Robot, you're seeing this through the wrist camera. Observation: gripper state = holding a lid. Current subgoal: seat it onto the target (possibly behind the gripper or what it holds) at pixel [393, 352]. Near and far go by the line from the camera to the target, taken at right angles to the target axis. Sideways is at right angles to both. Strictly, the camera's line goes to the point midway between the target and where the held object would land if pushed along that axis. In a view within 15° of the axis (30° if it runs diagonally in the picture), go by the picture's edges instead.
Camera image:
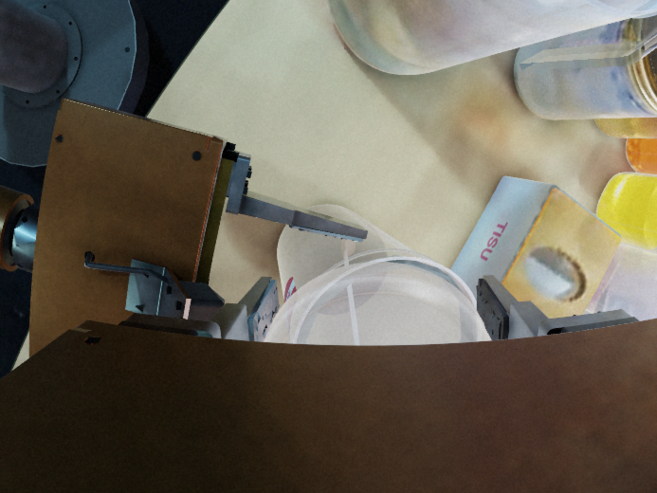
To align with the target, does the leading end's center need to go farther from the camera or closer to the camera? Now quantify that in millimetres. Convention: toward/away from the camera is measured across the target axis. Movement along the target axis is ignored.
9 mm farther

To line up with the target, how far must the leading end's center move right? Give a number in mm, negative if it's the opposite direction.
10

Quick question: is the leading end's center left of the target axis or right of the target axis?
left

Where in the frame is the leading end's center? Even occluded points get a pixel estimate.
[377, 367]

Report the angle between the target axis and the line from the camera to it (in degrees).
33

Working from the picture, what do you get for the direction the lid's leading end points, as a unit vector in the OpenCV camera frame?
[0.01, -0.02, 1.00]

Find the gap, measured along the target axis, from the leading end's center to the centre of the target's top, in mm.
18

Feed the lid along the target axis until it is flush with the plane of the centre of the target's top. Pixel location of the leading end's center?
[367, 349]
